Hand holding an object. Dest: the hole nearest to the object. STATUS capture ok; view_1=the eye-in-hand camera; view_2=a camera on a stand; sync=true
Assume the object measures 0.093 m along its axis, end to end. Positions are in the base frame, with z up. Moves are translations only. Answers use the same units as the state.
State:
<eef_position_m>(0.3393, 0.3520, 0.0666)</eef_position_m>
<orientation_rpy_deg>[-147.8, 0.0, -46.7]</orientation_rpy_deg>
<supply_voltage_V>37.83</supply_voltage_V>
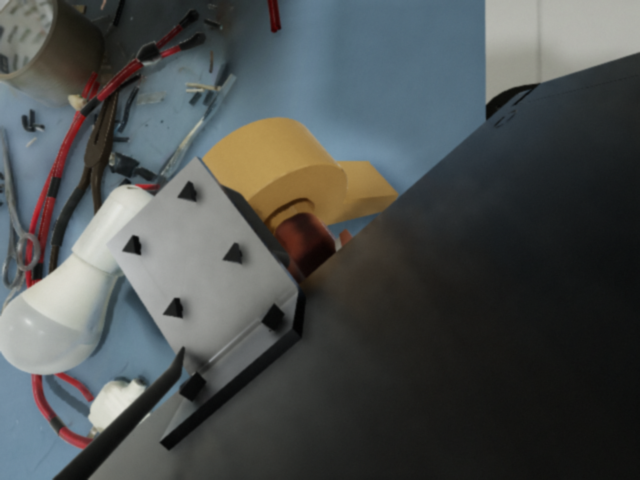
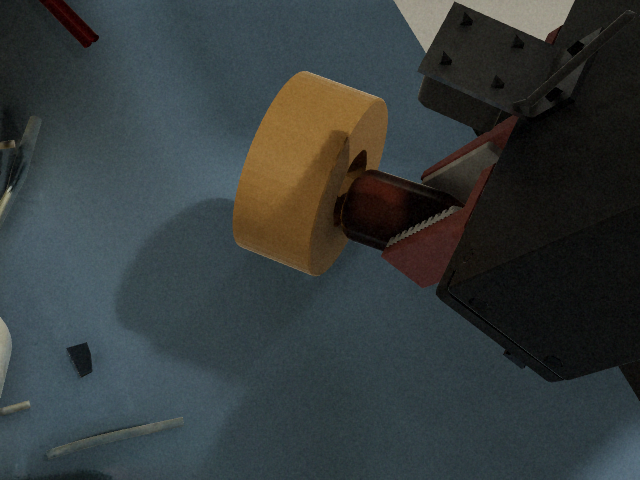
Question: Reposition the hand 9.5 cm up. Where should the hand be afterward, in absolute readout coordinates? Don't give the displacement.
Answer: (0.3393, 0.3520, 0.1616)
